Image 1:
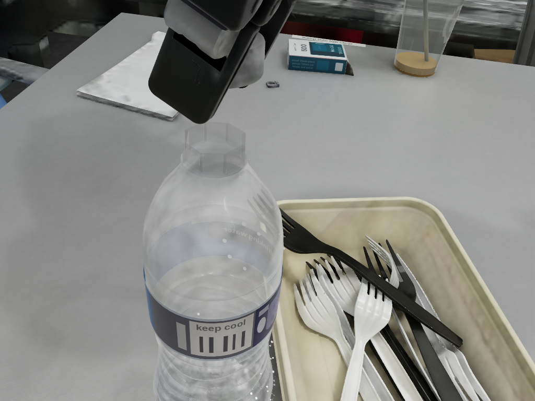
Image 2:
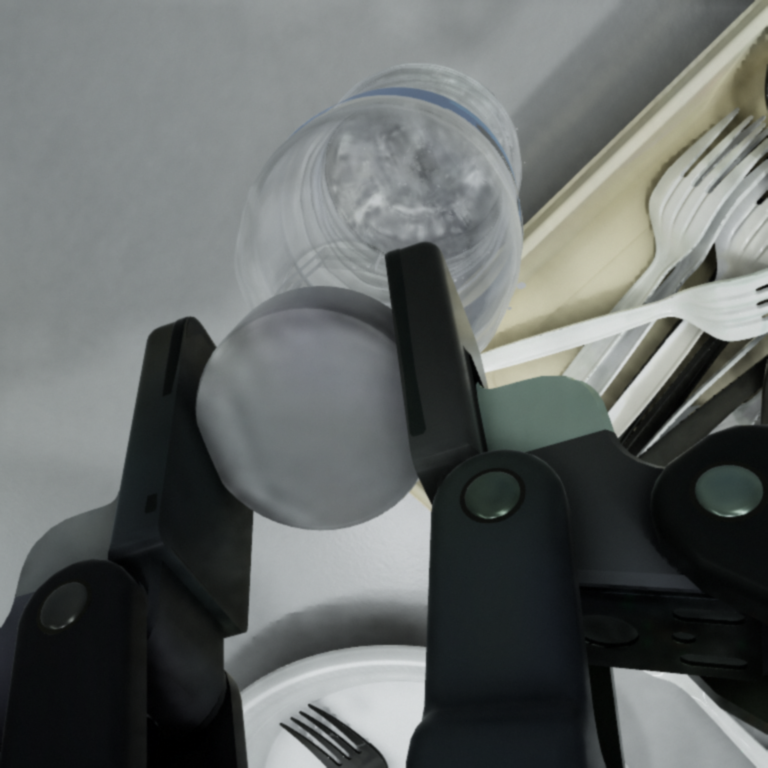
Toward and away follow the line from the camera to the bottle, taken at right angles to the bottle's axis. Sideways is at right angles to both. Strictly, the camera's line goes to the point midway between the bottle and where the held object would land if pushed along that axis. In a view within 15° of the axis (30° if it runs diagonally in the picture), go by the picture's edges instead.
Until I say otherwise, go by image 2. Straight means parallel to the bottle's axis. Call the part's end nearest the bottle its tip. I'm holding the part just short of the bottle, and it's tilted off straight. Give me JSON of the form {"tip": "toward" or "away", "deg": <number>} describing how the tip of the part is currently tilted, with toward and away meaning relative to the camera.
{"tip": "away", "deg": 3.7}

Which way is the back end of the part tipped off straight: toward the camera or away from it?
The back end is tipped toward the camera.

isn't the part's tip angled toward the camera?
no

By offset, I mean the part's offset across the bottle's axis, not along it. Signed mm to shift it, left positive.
1.8 mm

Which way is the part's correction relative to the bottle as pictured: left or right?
Left

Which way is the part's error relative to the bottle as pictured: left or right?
Right
